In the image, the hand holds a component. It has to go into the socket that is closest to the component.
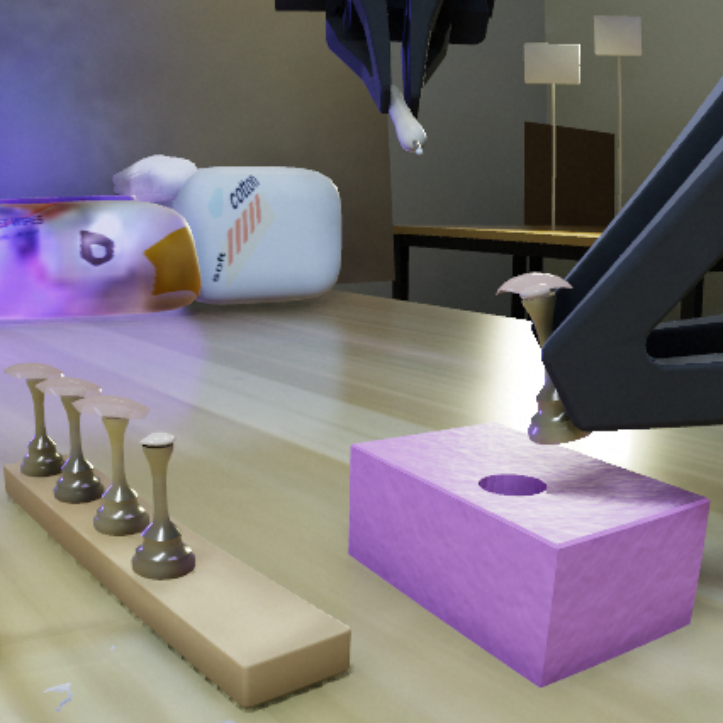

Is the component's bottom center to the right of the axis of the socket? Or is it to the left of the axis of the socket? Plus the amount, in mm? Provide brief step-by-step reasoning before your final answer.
Bottom at (562, 433), socket at (512, 484)
Gap along the axis ≈ 10.5 mm
Pushed straight in, it lands at (557, 495)
Its miss has a component of 45.8 px to the right
Scale that way ≈ 5.93 px/mm
Offset = 45.8 / 5.93 = 7.7 mm
Answer: Right, 7.7 mm

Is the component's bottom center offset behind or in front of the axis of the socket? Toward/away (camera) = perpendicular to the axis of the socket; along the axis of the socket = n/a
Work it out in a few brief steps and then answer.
Bottom at (562, 433), socket at (512, 484)
Gap along the axis ≈ 10.5 mm
Pushed straight in, it lands at (557, 495)
Its miss has a component of 7.6 px toward the viewer
Scale that way ≈ 1.93 px/mm
Offset = 7.6 / 1.93 = 3.9 mm
Answer: In front

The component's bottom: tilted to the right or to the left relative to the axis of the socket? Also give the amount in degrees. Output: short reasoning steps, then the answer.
Bottom at (562, 433)
20 mm back along its center line: (541, 312)
If it were straight, that would be at (570, 309)
The difference has a component of 28.5 px to the left
At about 6.31 px/mm, that's 28.5 / 6.31 = 4.5 mm
Its top leans asin(4.5 / 20) = 13° that way, so its bottom points to the right
Answer: Right, 13°

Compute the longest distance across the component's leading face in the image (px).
68 px

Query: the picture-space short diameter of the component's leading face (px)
21 px

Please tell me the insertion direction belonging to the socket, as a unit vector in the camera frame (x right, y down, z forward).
[0.01, 0.98, 0.18]

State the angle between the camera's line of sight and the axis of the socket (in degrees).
71°

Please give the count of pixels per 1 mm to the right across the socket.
5.8

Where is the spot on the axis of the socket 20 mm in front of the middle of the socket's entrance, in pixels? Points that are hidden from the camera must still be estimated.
(519, 368)

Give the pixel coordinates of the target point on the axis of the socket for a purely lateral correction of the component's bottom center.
(516, 424)
